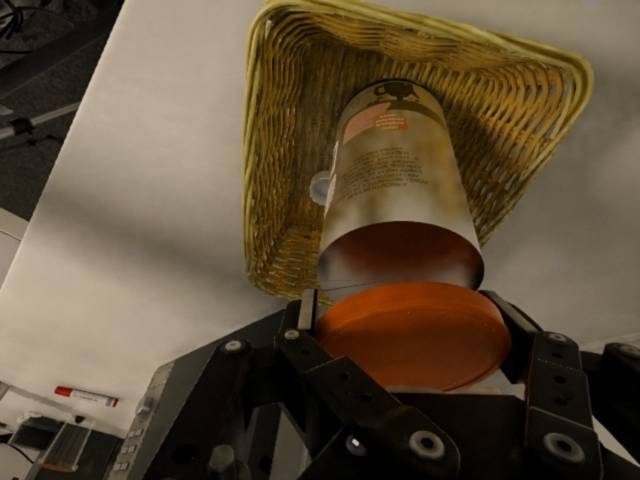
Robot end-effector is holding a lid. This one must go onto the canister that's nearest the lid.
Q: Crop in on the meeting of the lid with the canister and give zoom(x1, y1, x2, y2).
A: zoom(270, 120, 570, 420)
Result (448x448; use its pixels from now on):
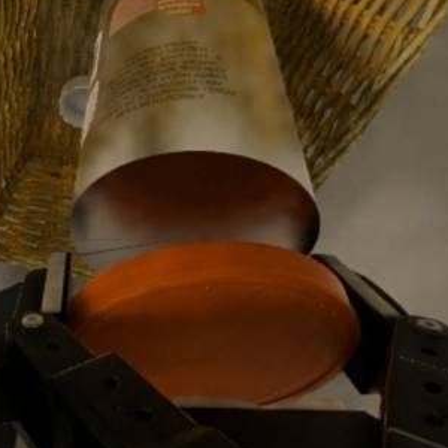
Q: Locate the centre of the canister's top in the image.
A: [188, 237]
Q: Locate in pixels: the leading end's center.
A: [199, 328]
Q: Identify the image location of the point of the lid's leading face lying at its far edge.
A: [202, 388]
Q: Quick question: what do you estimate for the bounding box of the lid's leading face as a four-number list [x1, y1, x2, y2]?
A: [61, 240, 346, 389]
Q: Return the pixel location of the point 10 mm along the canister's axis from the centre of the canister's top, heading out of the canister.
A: [190, 266]
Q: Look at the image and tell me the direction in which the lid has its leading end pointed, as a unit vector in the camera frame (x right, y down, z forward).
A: [0.00, -0.69, 0.72]
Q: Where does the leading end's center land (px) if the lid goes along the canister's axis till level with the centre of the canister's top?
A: [194, 251]
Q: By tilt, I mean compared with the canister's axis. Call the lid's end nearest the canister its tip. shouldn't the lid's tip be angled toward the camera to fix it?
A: yes
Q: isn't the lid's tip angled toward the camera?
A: no
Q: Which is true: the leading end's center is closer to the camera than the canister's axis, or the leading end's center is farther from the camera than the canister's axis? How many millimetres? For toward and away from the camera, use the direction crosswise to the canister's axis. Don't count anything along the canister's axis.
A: 7.3 mm farther
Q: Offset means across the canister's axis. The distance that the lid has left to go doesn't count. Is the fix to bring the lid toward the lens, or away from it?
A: Toward the lens, 7.3 mm.
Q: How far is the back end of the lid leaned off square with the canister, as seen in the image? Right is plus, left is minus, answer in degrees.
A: 7°
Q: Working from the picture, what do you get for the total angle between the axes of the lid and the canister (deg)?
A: 7
